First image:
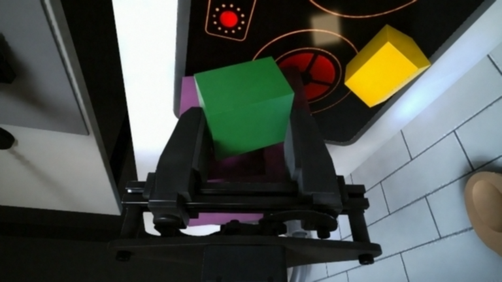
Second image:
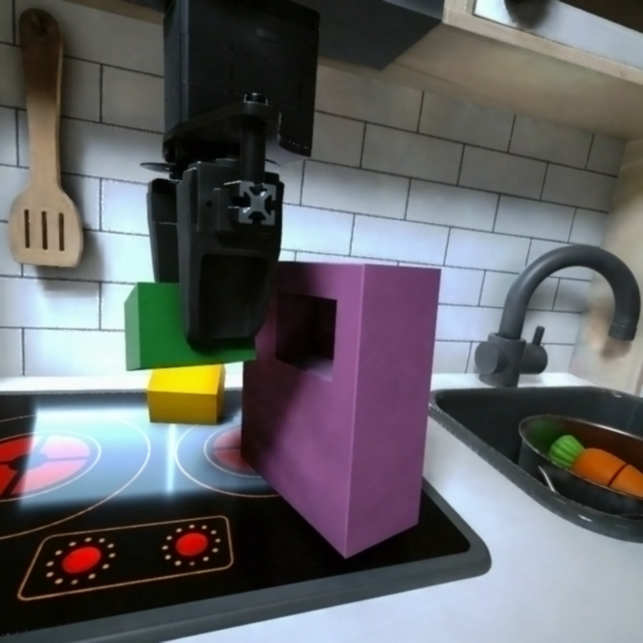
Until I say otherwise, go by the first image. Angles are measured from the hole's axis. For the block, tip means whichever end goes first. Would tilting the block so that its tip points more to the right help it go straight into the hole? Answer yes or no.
yes

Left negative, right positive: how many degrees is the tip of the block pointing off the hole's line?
-4°

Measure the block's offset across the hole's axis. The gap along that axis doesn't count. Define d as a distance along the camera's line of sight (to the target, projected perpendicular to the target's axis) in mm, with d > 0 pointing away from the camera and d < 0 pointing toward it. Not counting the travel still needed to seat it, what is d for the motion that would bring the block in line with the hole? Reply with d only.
1.9

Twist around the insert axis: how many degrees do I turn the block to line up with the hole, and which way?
15°, clockwise

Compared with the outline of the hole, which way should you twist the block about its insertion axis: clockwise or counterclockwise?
Twist it clockwise.

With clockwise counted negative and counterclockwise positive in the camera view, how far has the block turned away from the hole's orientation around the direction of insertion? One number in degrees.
+15°

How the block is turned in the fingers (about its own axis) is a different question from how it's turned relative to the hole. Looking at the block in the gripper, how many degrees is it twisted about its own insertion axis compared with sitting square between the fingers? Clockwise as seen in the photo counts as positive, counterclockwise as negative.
-21°

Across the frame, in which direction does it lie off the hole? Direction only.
right

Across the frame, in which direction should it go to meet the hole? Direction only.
left

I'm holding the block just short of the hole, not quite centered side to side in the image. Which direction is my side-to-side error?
Rightward.
